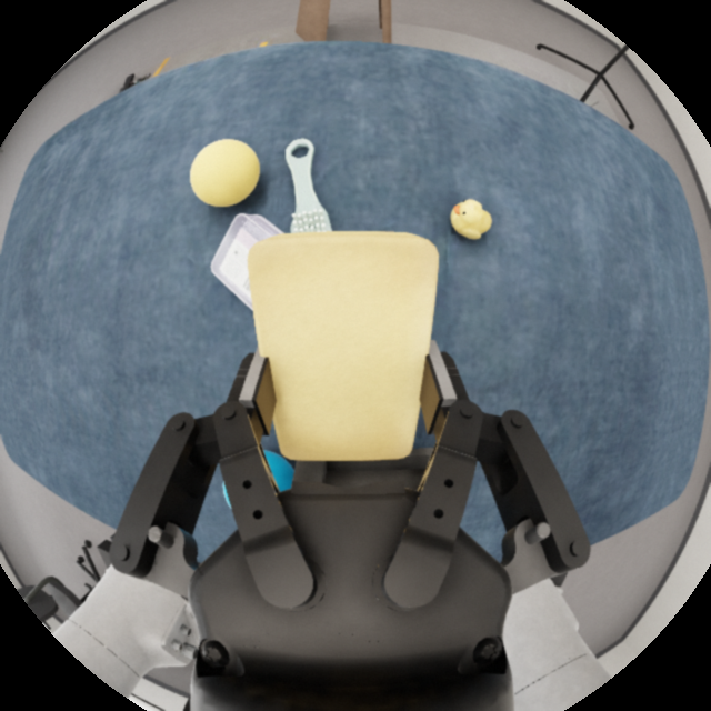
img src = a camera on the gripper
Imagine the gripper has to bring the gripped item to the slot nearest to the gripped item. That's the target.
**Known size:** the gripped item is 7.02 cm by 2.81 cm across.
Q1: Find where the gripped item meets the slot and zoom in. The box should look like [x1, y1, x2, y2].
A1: [120, 100, 550, 530]
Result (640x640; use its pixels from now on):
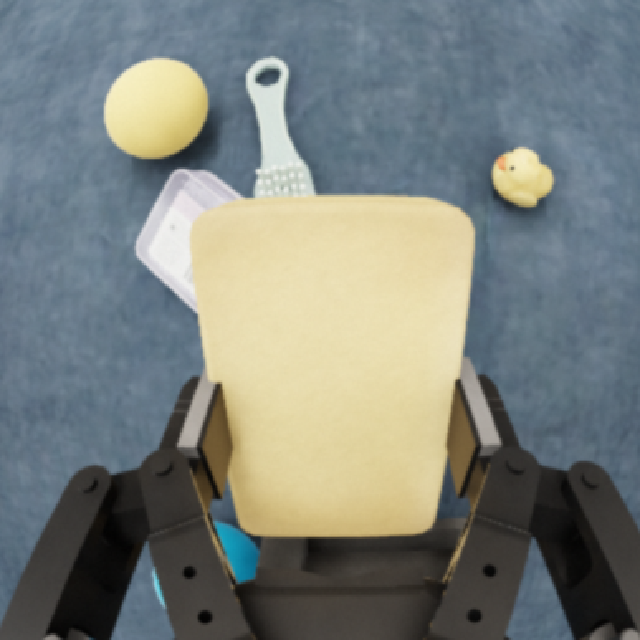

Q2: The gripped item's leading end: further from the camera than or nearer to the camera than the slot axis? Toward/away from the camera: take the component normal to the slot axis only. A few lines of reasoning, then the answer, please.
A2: Leading end at (336, 511), slot at (386, 556)
Gap along the axis ≈ 27.7 mm
Pushed straight in, it lands at (338, 558)
Its miss has a component of 3.3 px nearer to the camera
Scale that way ≈ 1.75 px/mm
Offset = 3.3 / 1.75 = 1.9 mm
So: Nearer

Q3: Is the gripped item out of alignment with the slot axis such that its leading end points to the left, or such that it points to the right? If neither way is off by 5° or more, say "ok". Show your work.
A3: Leading end at (336, 511)
50 mm back along its center line: (334, 400)
If it were straight, that would be at (334, 396)
The difference has a component of 1.1 px to the right
At about 3.17 px/mm, that's 1.1 / 3.17 = 0.3 mm
Its tail end leans asin(0.3 / 50) = 0° that way
So: ok

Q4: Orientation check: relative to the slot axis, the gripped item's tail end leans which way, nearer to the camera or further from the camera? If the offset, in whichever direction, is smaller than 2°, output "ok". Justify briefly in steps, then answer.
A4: If it were straight, the gripped item would be seen about 47° from end-on
It's seen about 43° from end-on
Its tail end leans 47 - 43 = 4° nearer to the camera, so its leading end points further from the camera
So: Nearer

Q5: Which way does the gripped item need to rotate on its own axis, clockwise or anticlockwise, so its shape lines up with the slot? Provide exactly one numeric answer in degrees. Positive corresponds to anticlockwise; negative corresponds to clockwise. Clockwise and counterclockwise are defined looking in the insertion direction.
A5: -1
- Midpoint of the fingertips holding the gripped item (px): (338, 382)
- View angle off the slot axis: 41°
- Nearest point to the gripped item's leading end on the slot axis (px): (389, 509)
